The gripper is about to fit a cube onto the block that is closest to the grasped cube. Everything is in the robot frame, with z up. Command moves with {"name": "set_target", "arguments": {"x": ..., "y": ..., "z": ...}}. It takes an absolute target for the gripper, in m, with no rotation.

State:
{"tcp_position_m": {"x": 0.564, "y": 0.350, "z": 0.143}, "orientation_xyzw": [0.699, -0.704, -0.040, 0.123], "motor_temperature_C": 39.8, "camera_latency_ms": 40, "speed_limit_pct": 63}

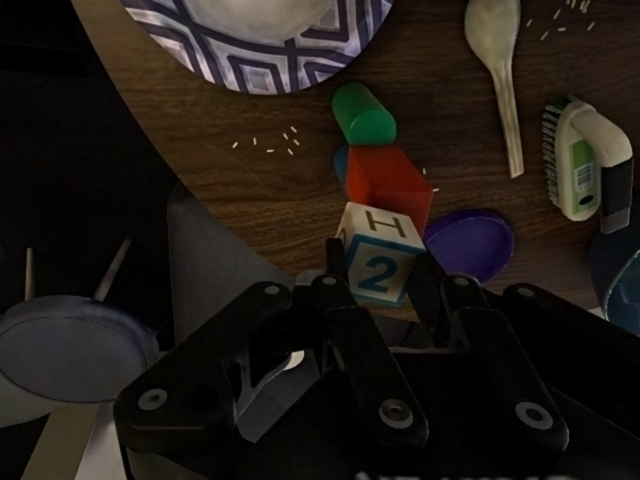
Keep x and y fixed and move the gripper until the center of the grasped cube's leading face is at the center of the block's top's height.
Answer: {"name": "set_target", "arguments": {"x": 0.564, "y": 0.350, "z": 0.135}}
